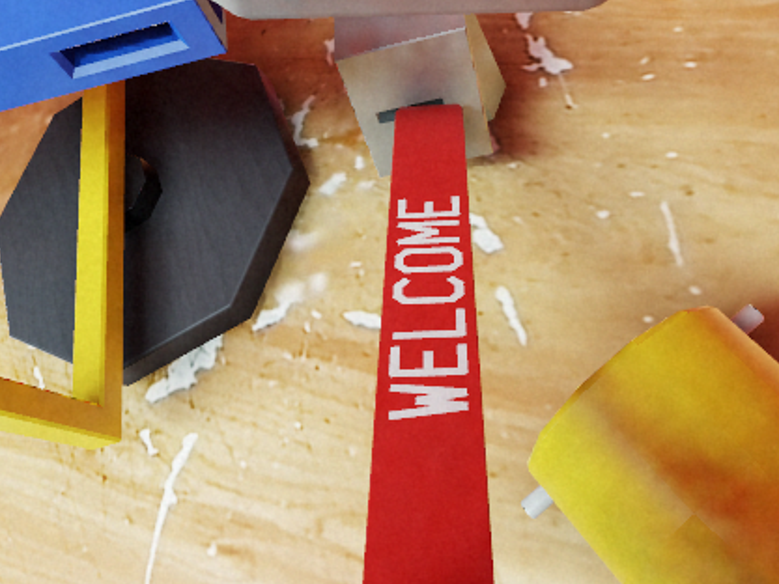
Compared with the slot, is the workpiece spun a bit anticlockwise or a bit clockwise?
clockwise

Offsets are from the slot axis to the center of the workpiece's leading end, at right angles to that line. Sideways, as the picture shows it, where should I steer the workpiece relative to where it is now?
Further left

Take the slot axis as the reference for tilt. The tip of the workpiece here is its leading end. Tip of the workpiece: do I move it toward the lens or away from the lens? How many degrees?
Toward the lens, 12°

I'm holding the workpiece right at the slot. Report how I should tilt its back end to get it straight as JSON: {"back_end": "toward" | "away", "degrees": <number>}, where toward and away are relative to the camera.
{"back_end": "away", "degrees": 12}

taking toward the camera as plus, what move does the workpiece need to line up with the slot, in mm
-1.1 mm

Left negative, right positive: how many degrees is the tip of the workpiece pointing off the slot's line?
4°

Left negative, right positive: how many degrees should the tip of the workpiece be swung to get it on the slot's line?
-4°

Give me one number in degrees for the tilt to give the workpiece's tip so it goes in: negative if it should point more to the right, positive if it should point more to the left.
+4°
